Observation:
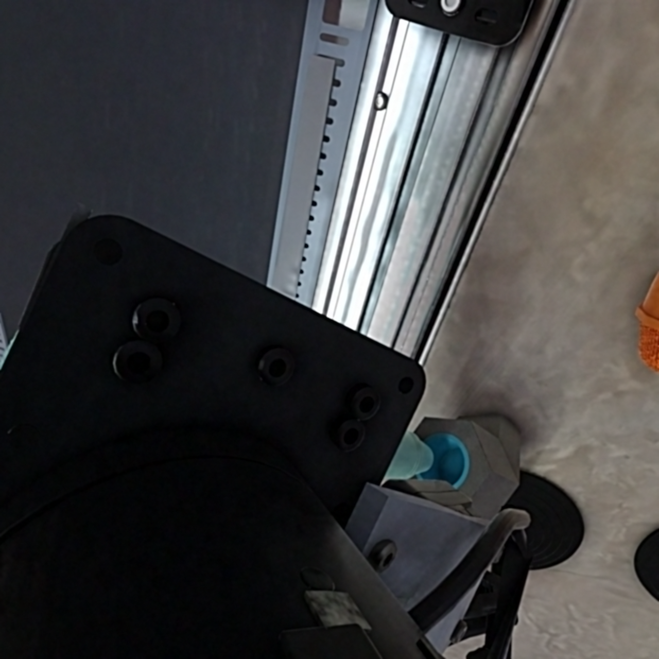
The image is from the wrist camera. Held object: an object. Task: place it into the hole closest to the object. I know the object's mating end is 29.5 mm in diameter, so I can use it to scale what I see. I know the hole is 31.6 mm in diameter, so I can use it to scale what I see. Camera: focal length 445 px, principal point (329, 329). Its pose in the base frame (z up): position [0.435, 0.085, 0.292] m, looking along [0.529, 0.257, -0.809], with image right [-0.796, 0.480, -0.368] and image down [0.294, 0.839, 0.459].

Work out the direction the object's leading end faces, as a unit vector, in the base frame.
[-0.02, 0.74, -0.68]
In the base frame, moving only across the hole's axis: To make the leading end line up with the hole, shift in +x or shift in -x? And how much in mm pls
-x, 11.7 mm
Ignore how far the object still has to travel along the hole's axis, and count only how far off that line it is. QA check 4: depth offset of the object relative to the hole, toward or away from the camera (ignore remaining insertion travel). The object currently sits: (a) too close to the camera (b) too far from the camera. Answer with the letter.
b
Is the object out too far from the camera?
Yes
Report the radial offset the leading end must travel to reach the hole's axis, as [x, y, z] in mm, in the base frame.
[-11.7, 2.5, 3.3]
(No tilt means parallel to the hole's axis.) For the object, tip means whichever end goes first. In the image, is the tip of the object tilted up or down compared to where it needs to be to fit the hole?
up
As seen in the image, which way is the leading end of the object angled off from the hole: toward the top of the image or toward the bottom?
top
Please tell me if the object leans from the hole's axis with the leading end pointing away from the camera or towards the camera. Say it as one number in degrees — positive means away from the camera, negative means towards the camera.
2
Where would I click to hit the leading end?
(422, 458)
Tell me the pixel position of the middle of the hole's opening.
(440, 462)
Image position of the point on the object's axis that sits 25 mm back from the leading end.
(403, 454)
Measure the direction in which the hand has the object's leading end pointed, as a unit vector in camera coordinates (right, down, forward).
[0.62, 0.30, 0.73]
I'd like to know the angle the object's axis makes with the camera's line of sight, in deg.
27 degrees
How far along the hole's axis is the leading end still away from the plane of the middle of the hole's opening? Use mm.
1.1 mm
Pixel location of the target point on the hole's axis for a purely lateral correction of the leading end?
(439, 462)
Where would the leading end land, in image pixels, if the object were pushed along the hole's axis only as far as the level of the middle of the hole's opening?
(423, 458)
